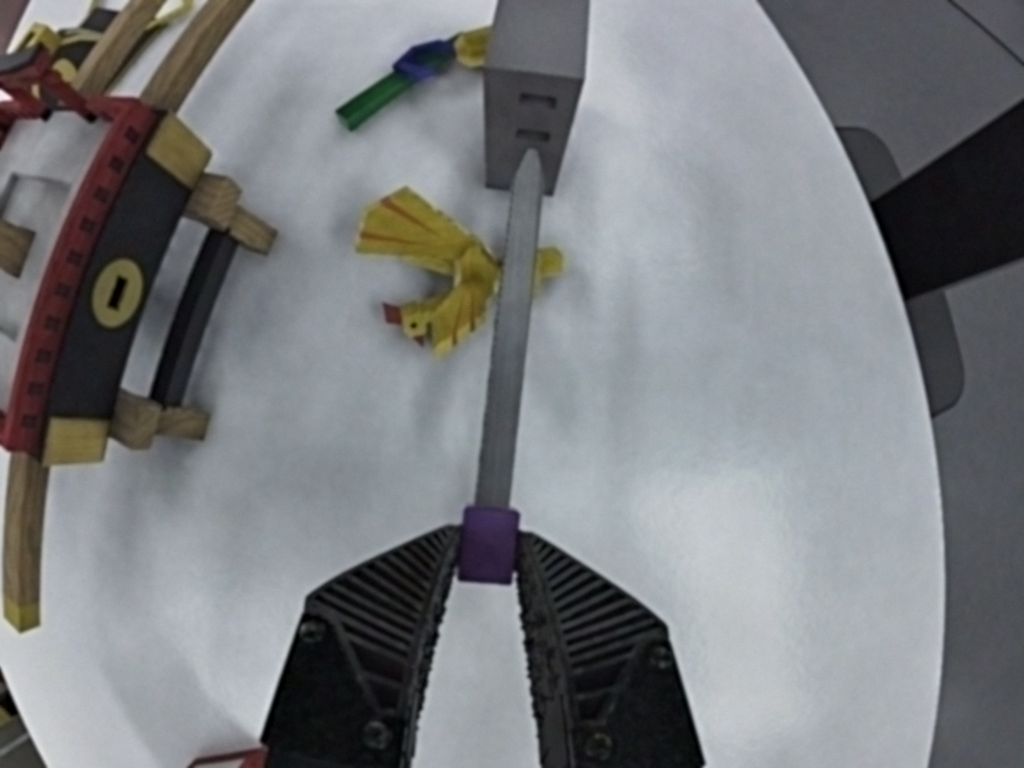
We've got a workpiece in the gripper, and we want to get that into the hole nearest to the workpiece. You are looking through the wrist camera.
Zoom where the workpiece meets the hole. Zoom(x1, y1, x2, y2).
zoom(480, 80, 650, 250)
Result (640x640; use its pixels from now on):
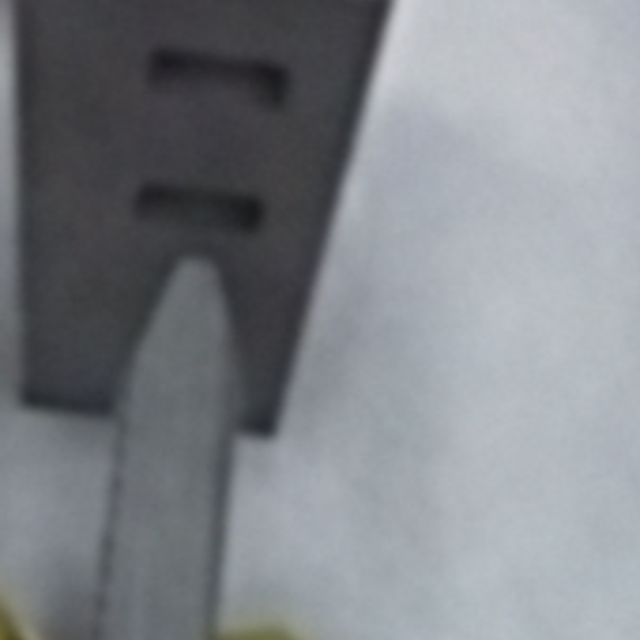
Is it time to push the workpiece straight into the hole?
Not yet. Tilt the workpiece's rear end 2.5° farther from the camera, pivoting on its leading end. Roll it 5.5° counterclockwise, as seen from its rear end. Shift the workpiece 3.9 mm closer to the camera. Then slide it straight in.
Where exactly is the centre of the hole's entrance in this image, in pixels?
[198, 208]
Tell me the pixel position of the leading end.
[194, 269]
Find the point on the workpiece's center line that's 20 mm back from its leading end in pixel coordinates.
[172, 458]
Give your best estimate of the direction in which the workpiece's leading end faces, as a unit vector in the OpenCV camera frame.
[0.11, -0.98, 0.13]
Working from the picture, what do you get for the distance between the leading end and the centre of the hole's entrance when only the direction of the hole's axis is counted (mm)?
4.1
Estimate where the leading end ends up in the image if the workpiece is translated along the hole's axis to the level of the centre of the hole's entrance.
[199, 232]
